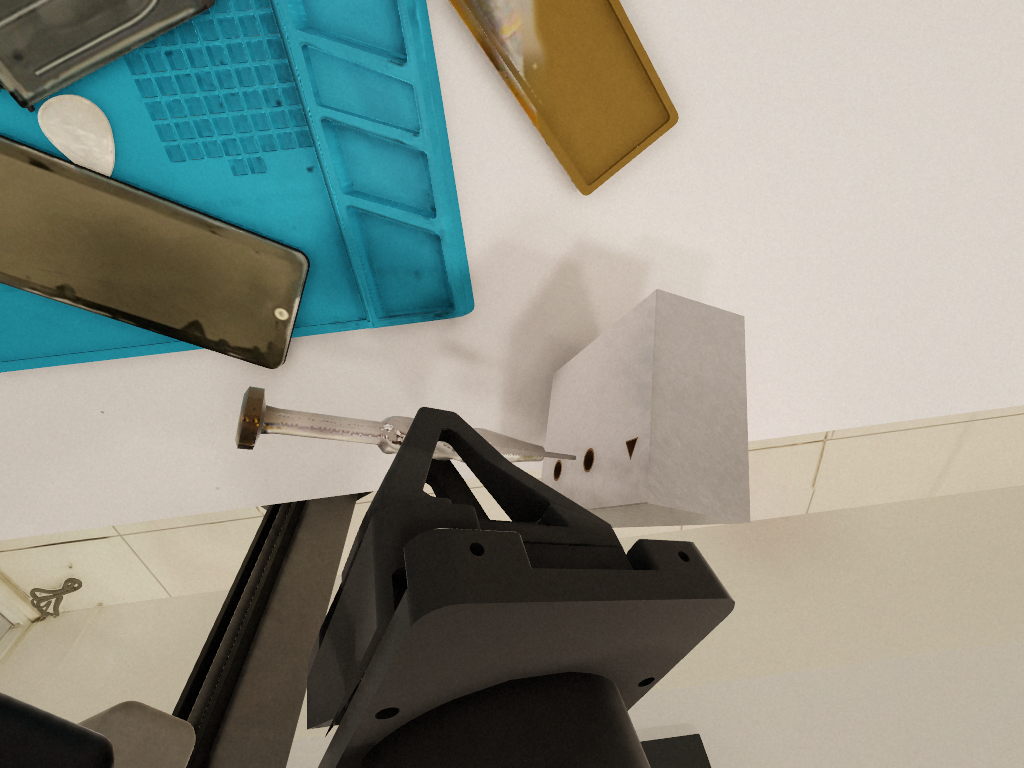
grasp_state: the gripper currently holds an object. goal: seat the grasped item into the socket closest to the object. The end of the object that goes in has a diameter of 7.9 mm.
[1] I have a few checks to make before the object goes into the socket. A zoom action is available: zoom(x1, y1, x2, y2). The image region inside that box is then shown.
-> zoom(510, 380, 620, 490)
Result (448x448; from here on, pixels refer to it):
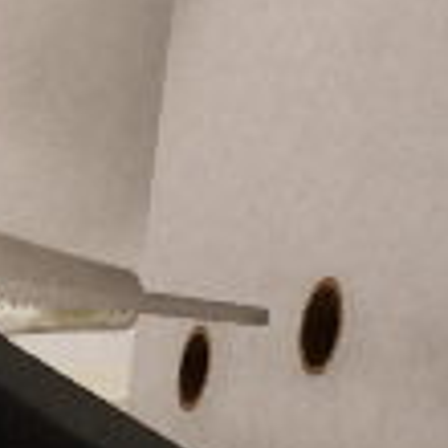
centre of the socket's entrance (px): (320, 326)
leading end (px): (264, 317)
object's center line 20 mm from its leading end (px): (107, 298)
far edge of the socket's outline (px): (304, 323)
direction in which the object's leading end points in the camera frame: [0.86, 0.17, 0.49]
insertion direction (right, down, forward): [0.94, 0.23, 0.23]
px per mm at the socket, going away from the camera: 4.0
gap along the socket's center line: 4.9 mm
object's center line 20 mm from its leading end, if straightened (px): (87, 279)

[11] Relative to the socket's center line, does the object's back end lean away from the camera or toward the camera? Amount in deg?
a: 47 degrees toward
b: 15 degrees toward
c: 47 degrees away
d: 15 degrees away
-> b

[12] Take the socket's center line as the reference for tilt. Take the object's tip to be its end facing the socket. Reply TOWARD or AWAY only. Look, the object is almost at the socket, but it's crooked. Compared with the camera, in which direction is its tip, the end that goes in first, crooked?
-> AWAY

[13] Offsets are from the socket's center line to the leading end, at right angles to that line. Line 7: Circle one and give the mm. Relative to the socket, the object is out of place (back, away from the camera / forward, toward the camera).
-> Back, away from the camera, 3.6 mm

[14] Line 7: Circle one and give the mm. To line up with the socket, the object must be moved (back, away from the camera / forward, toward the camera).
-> Forward, toward the camera, 3.6 mm

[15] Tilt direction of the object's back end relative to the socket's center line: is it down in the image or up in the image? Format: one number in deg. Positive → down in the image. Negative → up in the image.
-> 4

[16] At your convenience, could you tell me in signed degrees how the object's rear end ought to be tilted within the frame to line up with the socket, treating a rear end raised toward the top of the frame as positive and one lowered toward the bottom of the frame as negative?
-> +4°
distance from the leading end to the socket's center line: 3.6 mm
